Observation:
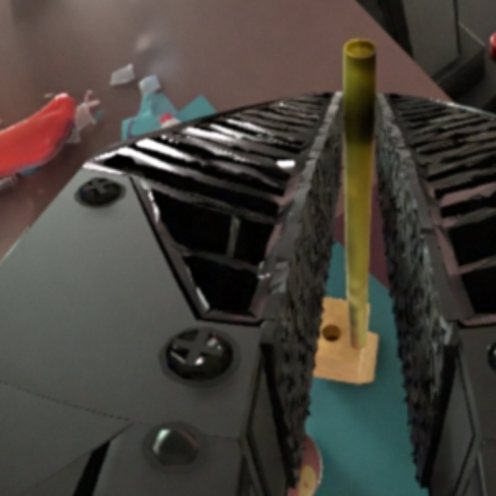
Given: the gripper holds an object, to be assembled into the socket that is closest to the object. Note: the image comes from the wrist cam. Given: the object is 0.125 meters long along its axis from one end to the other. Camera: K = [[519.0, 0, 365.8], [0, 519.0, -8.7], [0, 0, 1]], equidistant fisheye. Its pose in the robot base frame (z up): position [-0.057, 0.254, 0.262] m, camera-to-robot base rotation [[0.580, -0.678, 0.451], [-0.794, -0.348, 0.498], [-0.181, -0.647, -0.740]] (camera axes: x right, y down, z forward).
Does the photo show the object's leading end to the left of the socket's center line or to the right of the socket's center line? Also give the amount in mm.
right, 9.1 mm
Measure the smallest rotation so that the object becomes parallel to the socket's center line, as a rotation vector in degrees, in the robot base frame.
[3, -4, -1]
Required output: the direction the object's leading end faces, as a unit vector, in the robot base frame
[-0.39, -0.06, -0.92]
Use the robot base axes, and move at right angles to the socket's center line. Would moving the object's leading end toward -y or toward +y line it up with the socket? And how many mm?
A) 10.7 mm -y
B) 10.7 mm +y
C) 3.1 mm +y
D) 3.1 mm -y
B
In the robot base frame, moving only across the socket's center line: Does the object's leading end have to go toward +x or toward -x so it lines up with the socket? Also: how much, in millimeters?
-x, 1.4 mm
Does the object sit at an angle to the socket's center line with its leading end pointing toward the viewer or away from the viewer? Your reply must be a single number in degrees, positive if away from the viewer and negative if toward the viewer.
-5
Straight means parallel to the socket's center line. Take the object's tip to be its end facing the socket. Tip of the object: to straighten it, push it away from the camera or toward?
Away
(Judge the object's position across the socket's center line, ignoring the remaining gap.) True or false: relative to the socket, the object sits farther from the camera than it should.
False
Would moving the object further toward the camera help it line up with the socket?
No
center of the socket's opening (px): (331, 333)
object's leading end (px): (357, 342)
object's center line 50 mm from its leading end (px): (358, 273)
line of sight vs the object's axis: 23 degrees
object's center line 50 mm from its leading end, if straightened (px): (359, 287)
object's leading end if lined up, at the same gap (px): (330, 328)
